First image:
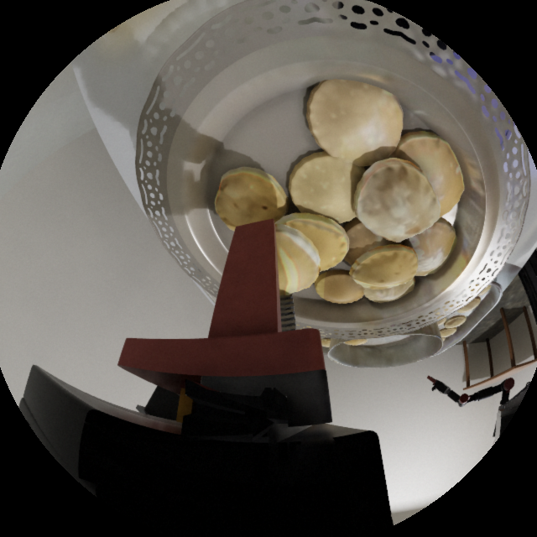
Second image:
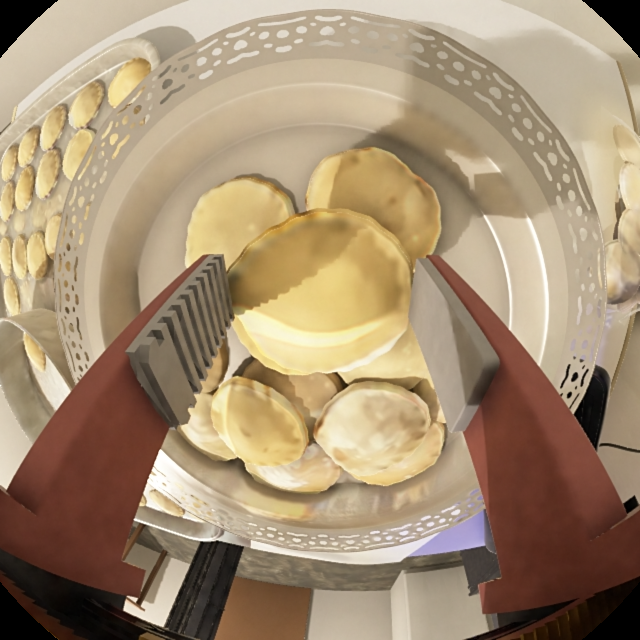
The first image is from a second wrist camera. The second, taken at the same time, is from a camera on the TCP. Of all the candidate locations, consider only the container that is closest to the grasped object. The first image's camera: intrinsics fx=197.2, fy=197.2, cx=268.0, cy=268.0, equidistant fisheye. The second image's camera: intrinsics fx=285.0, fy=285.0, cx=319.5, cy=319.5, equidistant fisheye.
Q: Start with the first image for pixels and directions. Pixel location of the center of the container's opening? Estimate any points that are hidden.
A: [319, 248]
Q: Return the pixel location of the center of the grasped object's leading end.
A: [278, 264]
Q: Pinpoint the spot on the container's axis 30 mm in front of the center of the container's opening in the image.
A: [314, 286]
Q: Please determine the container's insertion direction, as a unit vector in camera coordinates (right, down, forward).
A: [0.25, -0.76, 0.60]
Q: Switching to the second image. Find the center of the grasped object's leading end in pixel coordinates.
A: [319, 298]
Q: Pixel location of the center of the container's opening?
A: [307, 342]
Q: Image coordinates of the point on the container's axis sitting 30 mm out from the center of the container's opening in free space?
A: [293, 381]
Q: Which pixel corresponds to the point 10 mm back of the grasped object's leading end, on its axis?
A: [317, 310]
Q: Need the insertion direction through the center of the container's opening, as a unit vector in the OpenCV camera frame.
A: [0.09, -0.29, 0.95]
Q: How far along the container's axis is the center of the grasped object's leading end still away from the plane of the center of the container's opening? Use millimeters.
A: 20.3 mm
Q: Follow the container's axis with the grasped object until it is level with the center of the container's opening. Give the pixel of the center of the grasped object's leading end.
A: [324, 285]
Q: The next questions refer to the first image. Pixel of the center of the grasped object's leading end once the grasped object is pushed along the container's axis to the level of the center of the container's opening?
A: [285, 241]
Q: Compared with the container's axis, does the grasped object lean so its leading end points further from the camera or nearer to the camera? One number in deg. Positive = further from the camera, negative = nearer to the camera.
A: 4.8
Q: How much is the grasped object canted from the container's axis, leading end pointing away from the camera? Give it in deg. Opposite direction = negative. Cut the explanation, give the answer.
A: 4.8
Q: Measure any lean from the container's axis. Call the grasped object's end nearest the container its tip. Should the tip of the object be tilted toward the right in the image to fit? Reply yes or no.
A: yes
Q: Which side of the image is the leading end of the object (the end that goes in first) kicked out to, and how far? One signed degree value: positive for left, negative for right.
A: 4.4°
